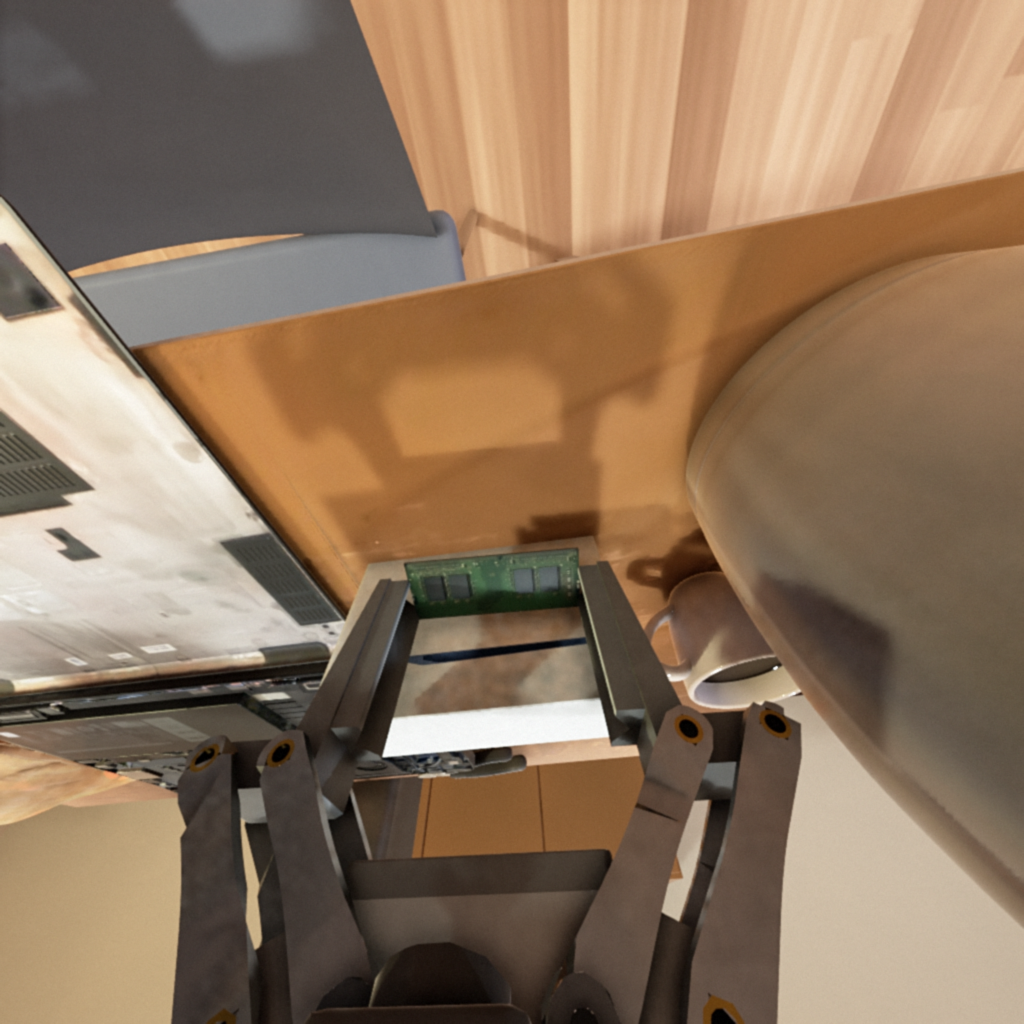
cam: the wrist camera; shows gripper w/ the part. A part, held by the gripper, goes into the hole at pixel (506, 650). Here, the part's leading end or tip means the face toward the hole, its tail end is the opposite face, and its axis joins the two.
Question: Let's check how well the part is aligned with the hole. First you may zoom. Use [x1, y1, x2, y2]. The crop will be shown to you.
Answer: [360, 510, 640, 790]
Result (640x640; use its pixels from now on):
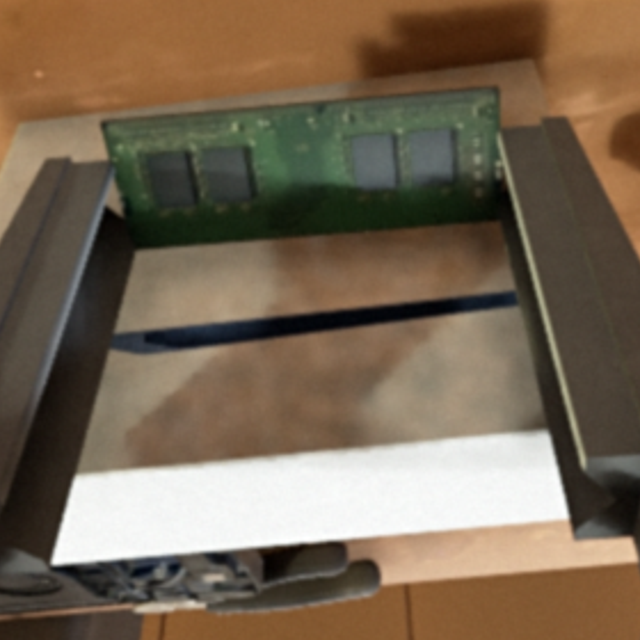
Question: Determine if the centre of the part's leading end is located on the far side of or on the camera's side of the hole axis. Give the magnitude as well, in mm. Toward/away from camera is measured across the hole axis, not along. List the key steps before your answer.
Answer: Leading end at (316, 235), hole at (334, 322)
Gap along the axis ≈ 10.6 mm
Pushed straight in, it lands at (325, 265)
Its miss has a component of 56.3 px away from the camera
Scale that way ≈ 4.73 px/mm
Offset = 56.3 / 4.73 = 11.9 mm
Final answer: far side, 11.9 mm
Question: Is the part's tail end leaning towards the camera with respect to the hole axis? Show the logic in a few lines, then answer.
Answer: If it were straight, the part would be seen about 35° from end-on
It's seen about 51° from end-on
Its tail end leans 51 - 35 = 16° away from the camera, so its leading end points towards the camera
Final answer: no
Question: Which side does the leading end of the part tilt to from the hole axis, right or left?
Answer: left
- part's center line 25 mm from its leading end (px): (300, 121)
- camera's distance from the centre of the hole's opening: 15.3 cm
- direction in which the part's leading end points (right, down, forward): [0.10, 0.92, 0.38]
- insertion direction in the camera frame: [0.14, 0.76, 0.63]
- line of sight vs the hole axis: 29°
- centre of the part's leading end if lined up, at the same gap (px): (325, 292)
